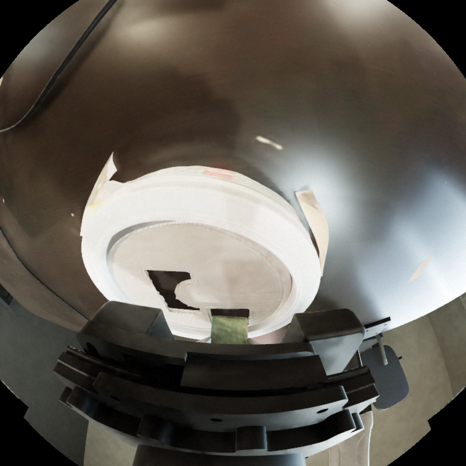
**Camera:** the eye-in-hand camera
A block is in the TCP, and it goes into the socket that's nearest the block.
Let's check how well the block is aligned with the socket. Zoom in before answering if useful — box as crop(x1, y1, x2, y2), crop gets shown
crop(170, 280, 270, 380)
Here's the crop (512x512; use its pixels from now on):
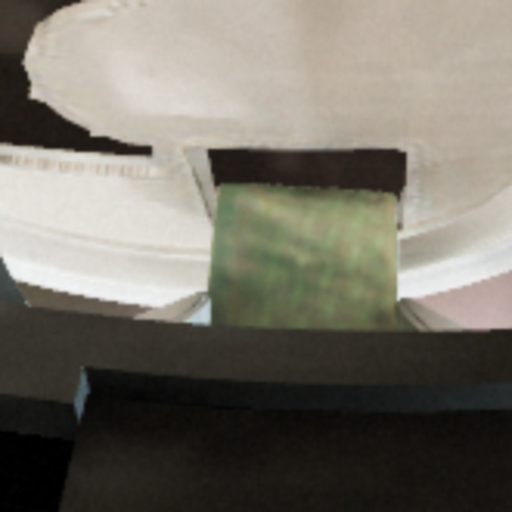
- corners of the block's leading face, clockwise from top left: (217, 178), (398, 188), (378, 254), (221, 245)
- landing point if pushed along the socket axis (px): (304, 203)
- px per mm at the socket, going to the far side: 2.4
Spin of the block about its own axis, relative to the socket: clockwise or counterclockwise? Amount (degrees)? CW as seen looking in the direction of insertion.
clockwise, 7°
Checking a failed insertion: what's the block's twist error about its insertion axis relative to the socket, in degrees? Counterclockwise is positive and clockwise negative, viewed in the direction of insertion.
-7°
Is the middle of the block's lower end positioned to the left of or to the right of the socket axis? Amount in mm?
right, 0.5 mm
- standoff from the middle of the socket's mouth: 3.4 mm
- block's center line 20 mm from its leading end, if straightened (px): (299, 324)
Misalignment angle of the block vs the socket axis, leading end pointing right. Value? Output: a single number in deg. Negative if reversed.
0
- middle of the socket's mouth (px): (302, 194)
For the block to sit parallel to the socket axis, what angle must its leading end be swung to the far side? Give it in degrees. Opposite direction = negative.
0
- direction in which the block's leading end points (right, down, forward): [0.03, -0.63, 0.78]
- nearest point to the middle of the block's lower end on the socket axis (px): (301, 211)
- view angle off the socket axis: 65°
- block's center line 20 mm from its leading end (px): (298, 324)
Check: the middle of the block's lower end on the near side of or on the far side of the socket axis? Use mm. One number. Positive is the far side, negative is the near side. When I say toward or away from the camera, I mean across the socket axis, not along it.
3.7
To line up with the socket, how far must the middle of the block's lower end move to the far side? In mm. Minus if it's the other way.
-3.7
